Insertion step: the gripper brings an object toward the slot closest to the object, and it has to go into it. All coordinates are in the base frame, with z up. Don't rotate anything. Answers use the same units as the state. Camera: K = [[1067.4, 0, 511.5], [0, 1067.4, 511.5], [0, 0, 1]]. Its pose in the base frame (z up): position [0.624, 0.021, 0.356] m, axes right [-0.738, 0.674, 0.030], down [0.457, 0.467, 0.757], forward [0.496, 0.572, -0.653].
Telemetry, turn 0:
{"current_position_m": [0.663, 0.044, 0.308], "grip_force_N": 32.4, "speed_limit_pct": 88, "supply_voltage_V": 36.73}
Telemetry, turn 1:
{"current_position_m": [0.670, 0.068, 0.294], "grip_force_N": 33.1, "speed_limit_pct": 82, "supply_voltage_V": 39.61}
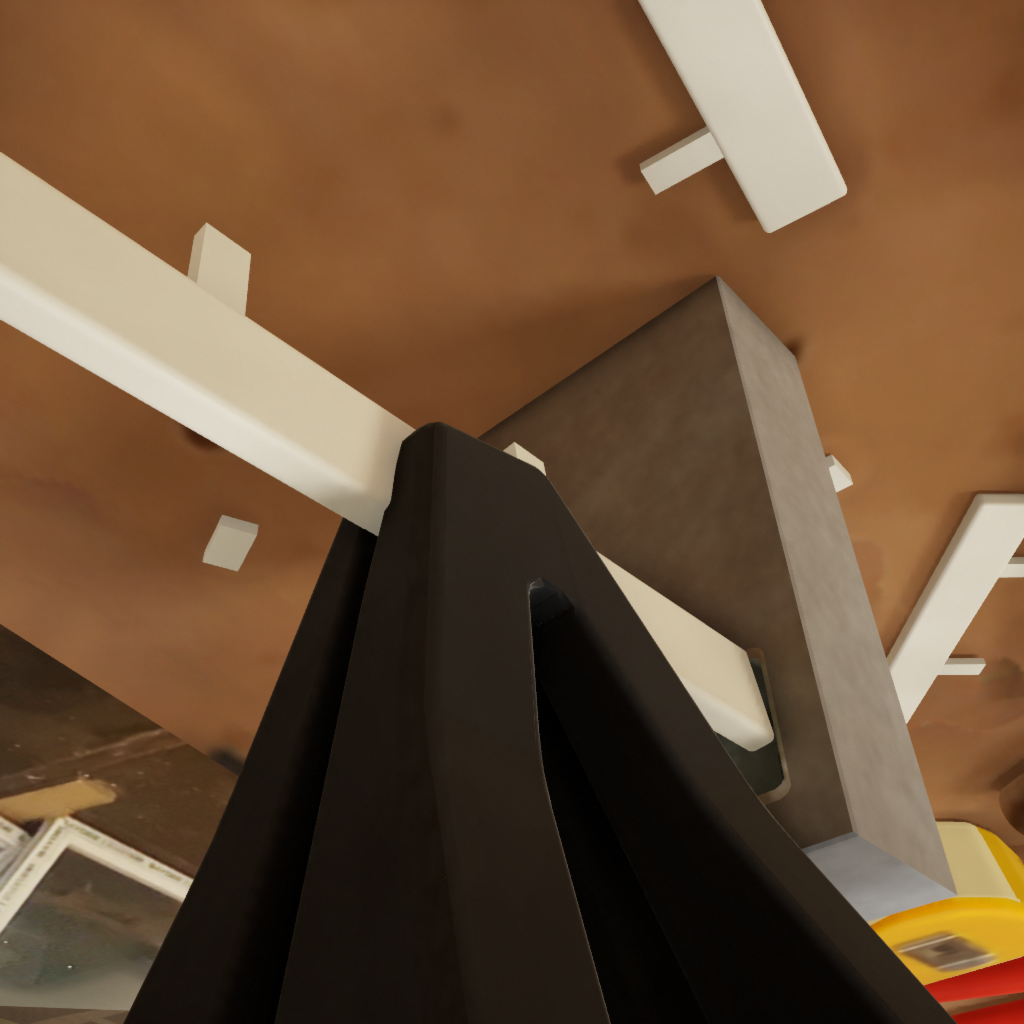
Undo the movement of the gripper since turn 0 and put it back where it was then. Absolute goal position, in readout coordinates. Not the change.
[0.663, 0.044, 0.308]
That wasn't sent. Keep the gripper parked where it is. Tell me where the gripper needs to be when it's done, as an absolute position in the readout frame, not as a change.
[0.670, 0.068, 0.294]
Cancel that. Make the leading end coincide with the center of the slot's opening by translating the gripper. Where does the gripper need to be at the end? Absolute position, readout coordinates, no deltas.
[0.672, 0.069, 0.296]
